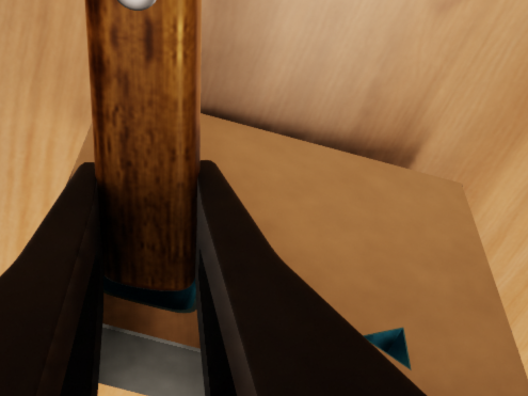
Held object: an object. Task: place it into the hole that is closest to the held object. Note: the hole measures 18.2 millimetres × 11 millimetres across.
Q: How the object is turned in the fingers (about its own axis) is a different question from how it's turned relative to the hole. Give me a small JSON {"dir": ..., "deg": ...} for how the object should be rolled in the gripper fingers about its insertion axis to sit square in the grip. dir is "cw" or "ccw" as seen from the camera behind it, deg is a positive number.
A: {"dir": "ccw", "deg": 12}
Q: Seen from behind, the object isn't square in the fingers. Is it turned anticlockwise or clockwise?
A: clockwise
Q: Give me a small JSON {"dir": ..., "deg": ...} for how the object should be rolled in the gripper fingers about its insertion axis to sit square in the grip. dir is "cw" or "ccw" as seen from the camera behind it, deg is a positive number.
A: {"dir": "ccw", "deg": 12}
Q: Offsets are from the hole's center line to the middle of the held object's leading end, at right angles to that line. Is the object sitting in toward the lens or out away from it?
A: in
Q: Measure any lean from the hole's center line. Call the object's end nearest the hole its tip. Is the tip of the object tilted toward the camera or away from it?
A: away
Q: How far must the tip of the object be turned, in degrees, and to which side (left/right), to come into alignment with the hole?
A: 13 degrees, left
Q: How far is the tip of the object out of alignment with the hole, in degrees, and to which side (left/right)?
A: 13 degrees, right
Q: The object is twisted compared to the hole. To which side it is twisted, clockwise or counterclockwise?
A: Clockwise
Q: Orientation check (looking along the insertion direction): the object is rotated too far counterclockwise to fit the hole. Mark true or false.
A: False
